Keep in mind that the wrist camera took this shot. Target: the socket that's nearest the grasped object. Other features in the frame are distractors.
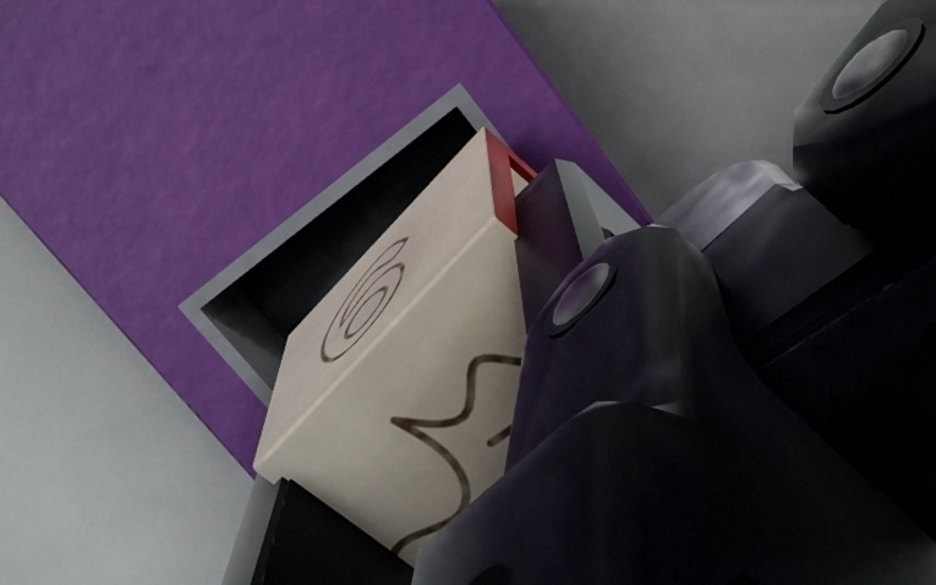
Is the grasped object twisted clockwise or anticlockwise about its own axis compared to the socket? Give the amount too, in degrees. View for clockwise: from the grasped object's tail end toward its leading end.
10° anticlockwise
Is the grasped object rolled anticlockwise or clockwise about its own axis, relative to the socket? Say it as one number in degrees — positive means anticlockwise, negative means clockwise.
10
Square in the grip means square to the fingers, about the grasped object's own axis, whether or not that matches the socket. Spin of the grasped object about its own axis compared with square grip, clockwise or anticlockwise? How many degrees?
0°
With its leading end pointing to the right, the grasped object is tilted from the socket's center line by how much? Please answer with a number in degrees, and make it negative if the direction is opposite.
-1
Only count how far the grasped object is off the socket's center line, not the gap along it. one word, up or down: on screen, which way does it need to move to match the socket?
down
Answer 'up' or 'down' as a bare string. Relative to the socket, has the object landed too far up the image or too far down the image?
up
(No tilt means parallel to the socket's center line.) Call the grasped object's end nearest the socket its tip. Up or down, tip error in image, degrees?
Up 7°
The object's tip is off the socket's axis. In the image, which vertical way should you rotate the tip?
Down
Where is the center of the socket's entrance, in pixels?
(426, 331)
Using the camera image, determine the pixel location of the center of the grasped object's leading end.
(488, 321)
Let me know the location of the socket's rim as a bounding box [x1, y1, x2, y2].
[200, 104, 648, 536]
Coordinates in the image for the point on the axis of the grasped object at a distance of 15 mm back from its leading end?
(494, 379)
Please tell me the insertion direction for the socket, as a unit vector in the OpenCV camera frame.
[-0.03, -0.30, 0.95]
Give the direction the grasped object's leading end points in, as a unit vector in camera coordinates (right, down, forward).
[-0.05, -0.42, 0.91]
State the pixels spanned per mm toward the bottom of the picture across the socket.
8.9
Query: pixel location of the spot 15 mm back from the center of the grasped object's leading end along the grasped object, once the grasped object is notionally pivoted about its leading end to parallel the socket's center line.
(491, 360)
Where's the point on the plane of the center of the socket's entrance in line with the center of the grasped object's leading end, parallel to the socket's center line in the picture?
(487, 309)
